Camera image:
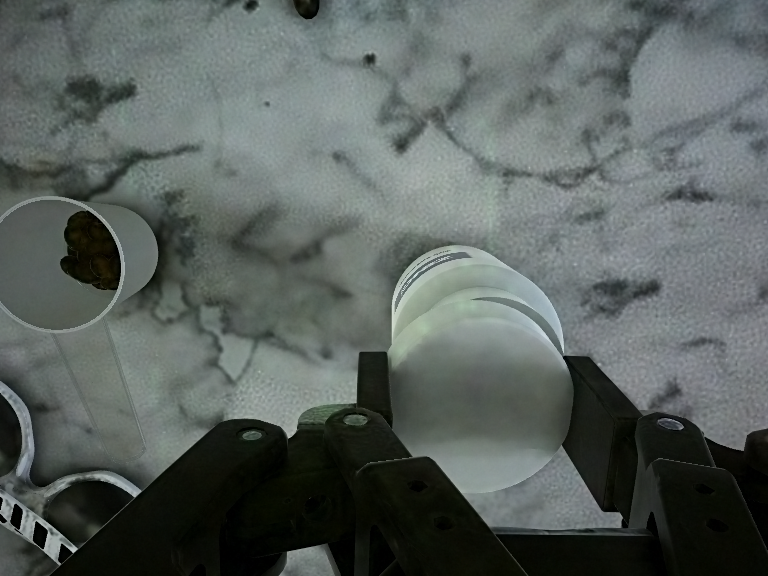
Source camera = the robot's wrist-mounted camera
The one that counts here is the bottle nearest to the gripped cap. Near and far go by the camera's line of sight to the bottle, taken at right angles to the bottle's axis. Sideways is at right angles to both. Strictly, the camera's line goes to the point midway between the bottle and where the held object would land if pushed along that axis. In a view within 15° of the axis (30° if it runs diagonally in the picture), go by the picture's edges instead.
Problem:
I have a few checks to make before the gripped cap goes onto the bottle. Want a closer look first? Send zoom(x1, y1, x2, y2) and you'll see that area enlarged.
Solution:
zoom(340, 196, 720, 576)
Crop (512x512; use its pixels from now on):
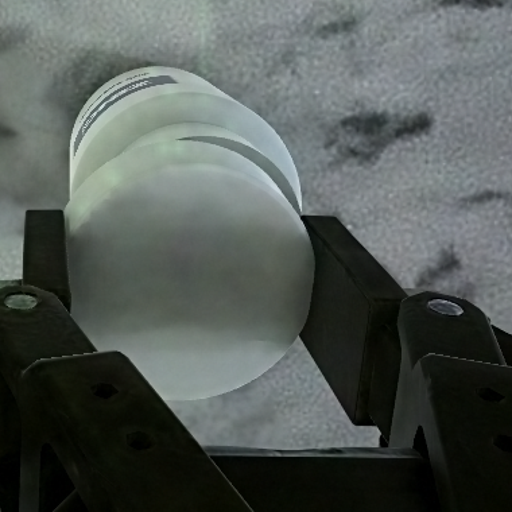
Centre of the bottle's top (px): (201, 236)
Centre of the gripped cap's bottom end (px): (174, 256)
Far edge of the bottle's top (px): (242, 323)
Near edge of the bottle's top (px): (158, 145)
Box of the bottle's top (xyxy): [99, 136, 303, 331]
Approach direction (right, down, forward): [0.01, -0.15, 0.99]
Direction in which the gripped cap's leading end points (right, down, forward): [-0.04, -0.28, 0.96]
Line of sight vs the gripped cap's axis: 26°
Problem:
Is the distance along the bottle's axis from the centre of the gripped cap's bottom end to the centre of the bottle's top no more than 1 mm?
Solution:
No
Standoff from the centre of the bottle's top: 8.1 mm
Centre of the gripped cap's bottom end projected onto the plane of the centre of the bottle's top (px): (169, 244)
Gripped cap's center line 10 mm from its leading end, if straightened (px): (181, 273)
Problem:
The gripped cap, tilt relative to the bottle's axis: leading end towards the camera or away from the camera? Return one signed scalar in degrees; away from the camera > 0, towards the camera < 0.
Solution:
-8
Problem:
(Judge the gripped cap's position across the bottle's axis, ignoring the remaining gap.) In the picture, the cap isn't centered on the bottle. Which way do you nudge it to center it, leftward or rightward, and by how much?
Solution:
Rightward, 6.4 mm
